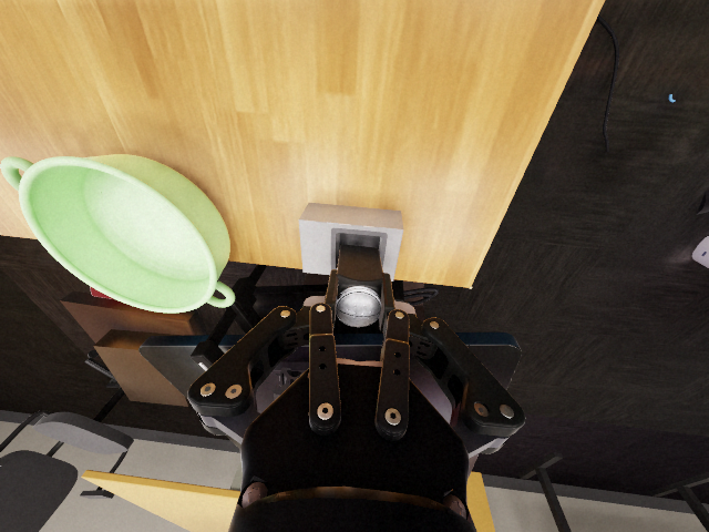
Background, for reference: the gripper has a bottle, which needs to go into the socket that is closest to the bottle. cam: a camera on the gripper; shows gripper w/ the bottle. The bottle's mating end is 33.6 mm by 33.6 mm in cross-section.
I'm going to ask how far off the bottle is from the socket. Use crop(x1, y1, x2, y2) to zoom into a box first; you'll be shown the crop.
crop(290, 200, 440, 350)
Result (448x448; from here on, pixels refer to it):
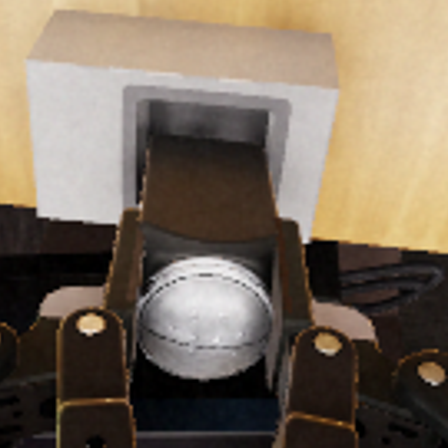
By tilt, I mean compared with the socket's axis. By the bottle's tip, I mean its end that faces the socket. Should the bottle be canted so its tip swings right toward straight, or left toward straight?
Right
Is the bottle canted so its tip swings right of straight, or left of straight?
Left
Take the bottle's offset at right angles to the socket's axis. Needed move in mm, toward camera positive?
7 mm
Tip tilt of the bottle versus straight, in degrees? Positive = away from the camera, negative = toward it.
+8°
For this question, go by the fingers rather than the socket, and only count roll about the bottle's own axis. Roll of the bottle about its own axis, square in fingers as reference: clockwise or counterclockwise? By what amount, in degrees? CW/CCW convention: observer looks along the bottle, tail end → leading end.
Clockwise, 2 deg
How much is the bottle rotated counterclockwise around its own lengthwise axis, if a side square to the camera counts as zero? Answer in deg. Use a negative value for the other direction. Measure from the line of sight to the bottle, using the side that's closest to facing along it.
-8
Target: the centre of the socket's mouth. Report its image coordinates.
(201, 161)
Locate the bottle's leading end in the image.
(201, 187)
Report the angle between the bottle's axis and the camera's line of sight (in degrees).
28 deg
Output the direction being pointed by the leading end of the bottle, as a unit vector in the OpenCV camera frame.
[0.00, -0.49, 0.87]
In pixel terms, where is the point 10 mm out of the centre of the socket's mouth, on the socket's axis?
(198, 181)
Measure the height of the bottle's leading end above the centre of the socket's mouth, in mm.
3 mm
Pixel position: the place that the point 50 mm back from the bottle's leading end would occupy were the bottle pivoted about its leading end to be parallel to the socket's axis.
(184, 308)
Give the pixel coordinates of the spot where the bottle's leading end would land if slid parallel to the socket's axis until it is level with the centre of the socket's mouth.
(201, 180)
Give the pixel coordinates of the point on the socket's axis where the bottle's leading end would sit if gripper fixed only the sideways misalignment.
(200, 168)
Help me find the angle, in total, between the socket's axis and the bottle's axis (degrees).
9 deg
